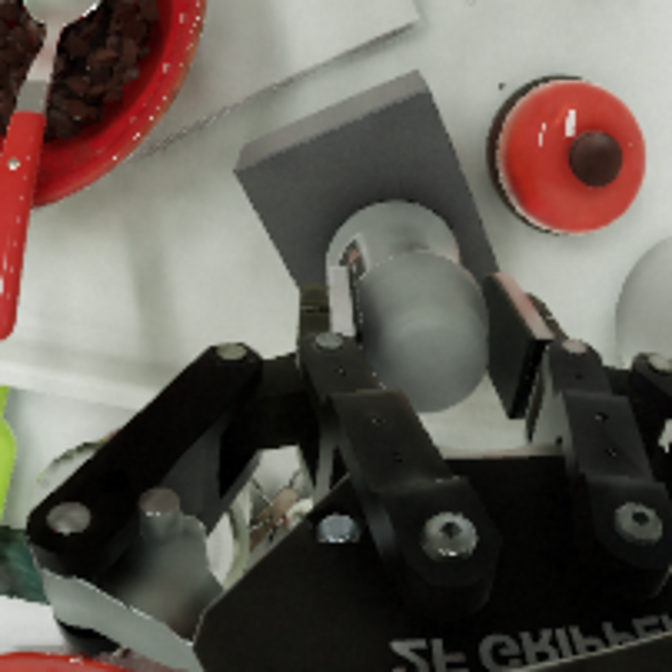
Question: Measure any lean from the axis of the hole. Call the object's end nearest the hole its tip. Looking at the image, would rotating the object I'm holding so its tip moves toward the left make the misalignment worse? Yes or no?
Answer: Yes
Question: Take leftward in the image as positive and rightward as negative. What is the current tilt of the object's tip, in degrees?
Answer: 4°
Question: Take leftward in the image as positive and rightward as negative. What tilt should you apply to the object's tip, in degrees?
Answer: -4°
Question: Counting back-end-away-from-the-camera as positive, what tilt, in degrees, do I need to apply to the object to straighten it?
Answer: 9 degrees
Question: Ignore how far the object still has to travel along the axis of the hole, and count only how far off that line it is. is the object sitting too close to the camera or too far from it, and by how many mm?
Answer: too close to the camera, 2 mm
